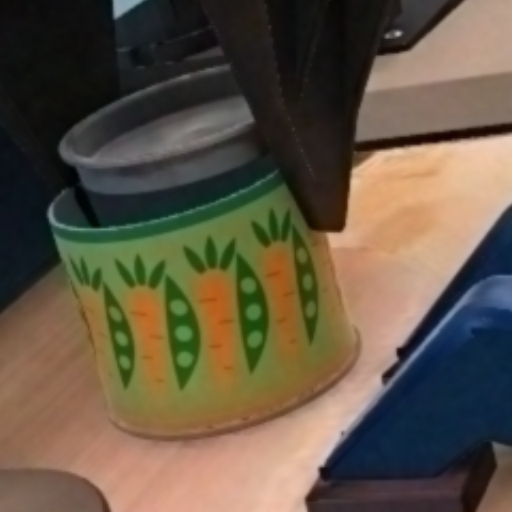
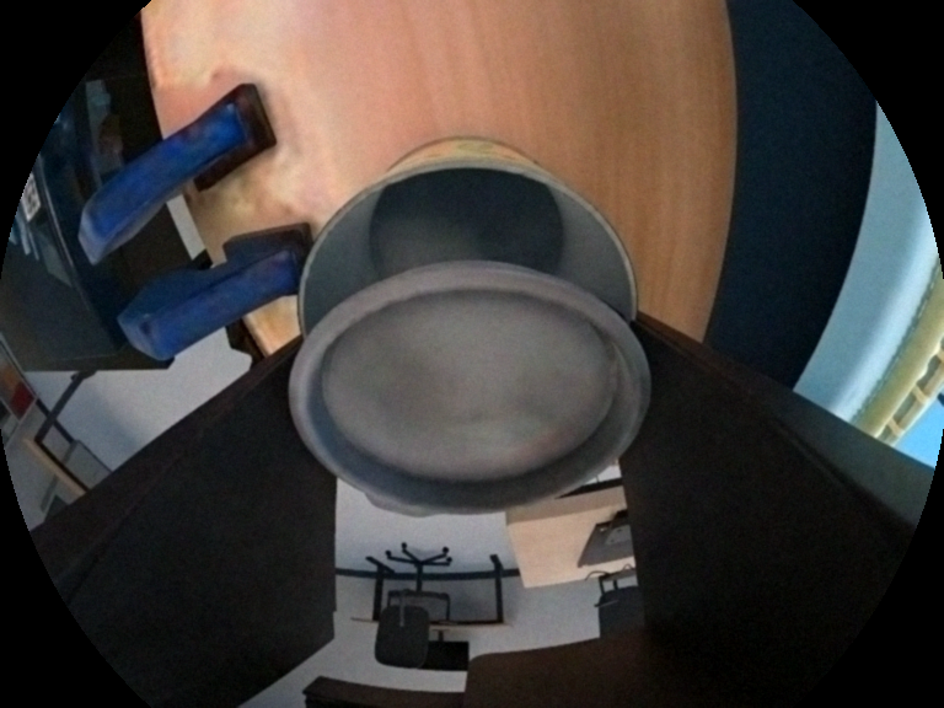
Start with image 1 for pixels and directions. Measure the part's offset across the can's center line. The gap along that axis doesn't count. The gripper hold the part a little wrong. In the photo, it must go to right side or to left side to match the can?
Left side
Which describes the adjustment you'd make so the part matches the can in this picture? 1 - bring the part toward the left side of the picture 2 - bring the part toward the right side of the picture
1
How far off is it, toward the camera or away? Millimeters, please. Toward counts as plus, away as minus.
-9 mm
